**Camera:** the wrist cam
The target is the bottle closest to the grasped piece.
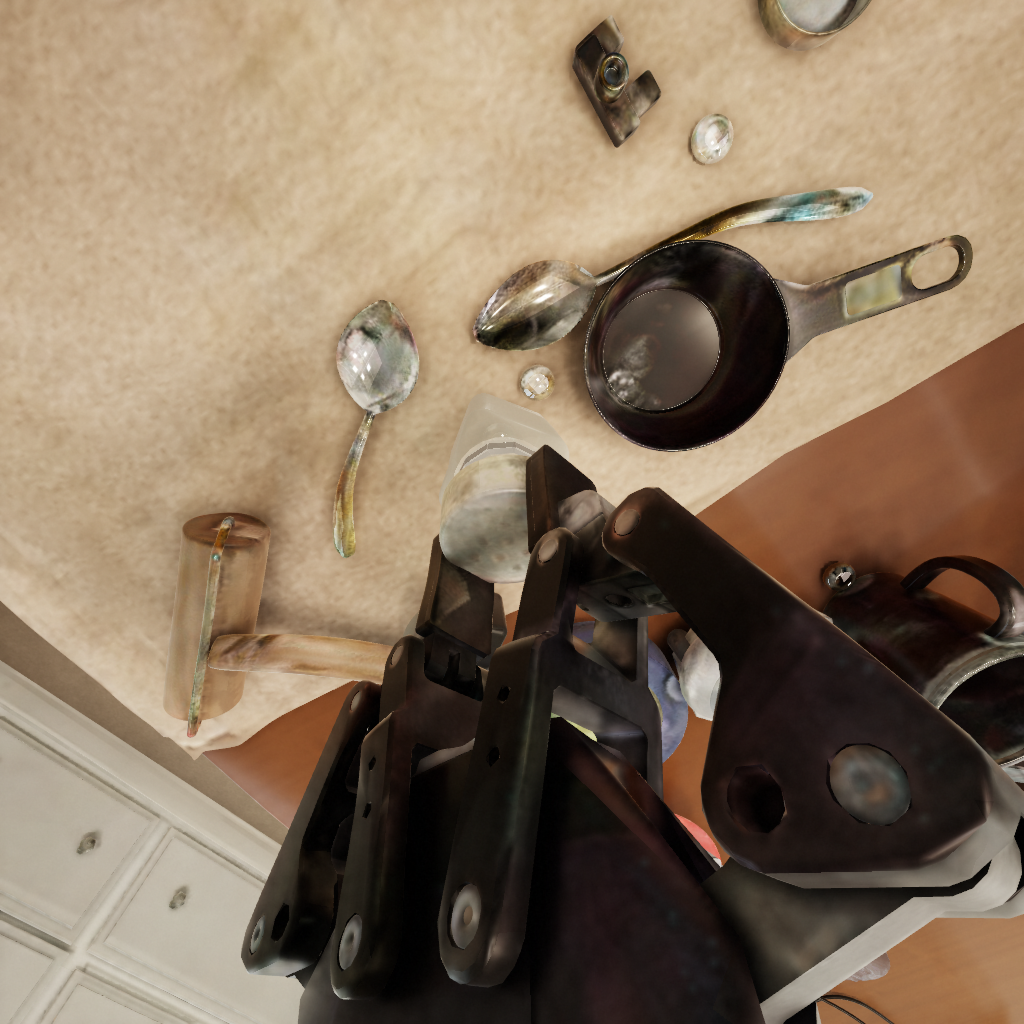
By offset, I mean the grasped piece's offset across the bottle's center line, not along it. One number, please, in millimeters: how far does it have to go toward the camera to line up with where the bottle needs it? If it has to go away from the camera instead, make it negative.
-2 mm
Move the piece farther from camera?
Yes
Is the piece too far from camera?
No
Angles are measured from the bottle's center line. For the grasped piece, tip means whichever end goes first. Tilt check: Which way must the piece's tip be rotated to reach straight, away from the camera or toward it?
The tip must be rotated 26° away from the camera.
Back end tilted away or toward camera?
away
